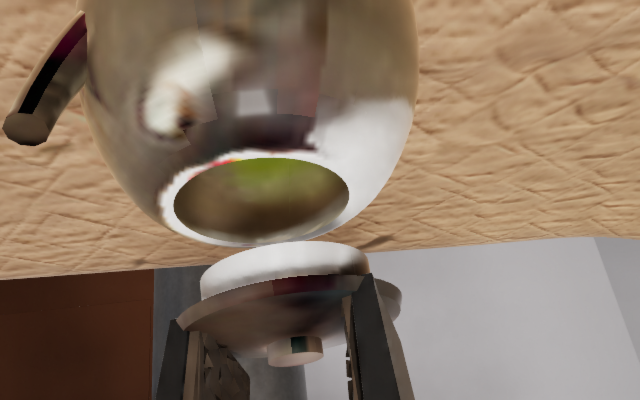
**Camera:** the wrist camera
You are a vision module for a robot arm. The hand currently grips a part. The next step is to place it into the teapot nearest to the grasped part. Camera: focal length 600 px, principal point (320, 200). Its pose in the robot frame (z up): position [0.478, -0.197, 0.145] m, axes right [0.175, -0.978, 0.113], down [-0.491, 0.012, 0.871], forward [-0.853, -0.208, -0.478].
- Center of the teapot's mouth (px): (263, 205)
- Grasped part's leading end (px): (285, 276)
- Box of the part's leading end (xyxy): [199, 241, 368, 304]
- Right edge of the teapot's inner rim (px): (349, 198)
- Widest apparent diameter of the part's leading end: 170 px
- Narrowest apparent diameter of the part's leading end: 59 px
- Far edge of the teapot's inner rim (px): (267, 242)
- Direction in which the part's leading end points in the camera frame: [-0.15, -0.88, 0.45]
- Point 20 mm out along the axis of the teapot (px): (269, 288)
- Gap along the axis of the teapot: 18 mm
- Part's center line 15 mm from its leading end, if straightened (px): (292, 347)
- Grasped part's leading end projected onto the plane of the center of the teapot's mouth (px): (278, 199)

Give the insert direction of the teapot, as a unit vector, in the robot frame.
[0.00, 0.00, -1.00]

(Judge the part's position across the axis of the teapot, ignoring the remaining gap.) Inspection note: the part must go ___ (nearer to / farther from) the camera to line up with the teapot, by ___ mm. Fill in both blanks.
Farther from, 2 mm

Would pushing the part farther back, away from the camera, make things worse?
No

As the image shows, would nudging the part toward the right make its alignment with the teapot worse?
Yes

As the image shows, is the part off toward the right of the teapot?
Yes

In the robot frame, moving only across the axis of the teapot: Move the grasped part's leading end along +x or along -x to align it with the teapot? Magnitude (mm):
-x, 3 mm

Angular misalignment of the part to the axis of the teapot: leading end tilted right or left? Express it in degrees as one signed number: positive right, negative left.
-2

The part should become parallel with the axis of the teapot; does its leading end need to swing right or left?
Right
